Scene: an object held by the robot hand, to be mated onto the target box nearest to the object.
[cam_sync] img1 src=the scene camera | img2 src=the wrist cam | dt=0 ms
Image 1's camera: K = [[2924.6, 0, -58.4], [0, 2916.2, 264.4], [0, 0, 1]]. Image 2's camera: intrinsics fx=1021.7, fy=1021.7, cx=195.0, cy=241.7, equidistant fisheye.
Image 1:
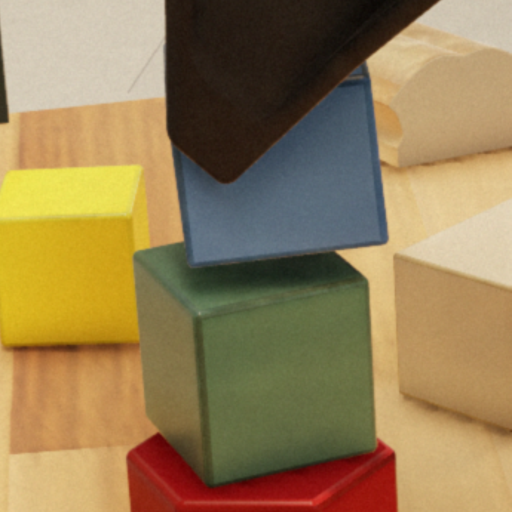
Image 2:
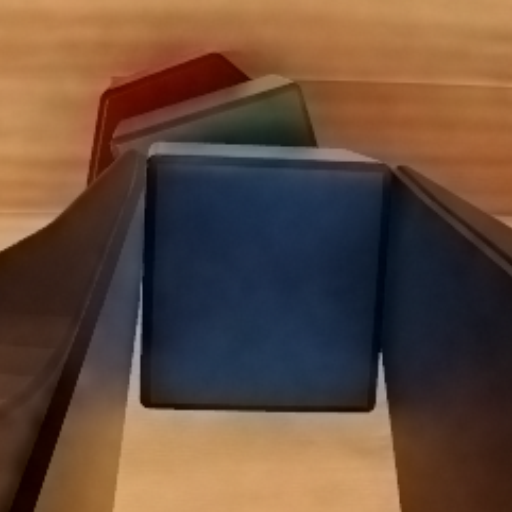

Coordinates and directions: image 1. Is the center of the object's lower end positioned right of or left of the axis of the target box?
right

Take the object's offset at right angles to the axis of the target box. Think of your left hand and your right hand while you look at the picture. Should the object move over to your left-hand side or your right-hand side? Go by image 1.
It should move over to the left-hand side.

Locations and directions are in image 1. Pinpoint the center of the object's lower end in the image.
(283, 223)

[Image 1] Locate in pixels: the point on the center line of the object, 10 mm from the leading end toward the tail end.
(276, 164)

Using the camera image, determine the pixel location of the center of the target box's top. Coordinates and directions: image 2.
(232, 203)

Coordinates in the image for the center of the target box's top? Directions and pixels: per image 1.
(247, 263)

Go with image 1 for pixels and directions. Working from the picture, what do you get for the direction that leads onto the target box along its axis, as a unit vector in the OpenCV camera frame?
[0.10, 0.92, 0.38]

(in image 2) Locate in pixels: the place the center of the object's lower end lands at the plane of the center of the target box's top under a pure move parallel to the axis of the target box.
(243, 244)

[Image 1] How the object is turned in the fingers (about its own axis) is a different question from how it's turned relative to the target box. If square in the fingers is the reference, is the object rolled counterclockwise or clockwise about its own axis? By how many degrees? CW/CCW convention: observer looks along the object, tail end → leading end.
counterclockwise, 1°

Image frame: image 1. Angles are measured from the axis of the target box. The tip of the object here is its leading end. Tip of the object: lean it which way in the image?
Left

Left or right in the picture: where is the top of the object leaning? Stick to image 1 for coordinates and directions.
Left

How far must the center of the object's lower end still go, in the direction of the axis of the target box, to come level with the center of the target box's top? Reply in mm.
5.4 mm

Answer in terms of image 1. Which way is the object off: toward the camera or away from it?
Away from the camera, 2.0 mm.

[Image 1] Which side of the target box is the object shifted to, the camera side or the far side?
The far side, 2.0 mm.

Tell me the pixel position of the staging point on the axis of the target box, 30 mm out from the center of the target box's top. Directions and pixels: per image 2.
(250, 246)

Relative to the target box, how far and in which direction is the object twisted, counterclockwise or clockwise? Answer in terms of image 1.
It's twisted 19° clockwise.

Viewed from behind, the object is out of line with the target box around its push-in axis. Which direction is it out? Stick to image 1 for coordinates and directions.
Clockwise

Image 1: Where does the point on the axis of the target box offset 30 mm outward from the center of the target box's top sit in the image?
(235, 81)

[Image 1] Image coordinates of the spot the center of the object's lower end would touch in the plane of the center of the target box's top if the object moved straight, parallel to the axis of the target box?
(285, 255)

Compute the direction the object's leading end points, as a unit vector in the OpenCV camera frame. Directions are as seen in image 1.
[0.15, 0.91, 0.38]

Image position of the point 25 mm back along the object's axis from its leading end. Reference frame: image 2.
(263, 286)

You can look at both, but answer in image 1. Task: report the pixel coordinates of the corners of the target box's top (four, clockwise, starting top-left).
(128, 249), (298, 214), (372, 277), (193, 315)

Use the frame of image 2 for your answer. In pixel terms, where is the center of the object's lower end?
(246, 251)

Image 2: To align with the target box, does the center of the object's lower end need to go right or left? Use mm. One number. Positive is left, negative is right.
1.7
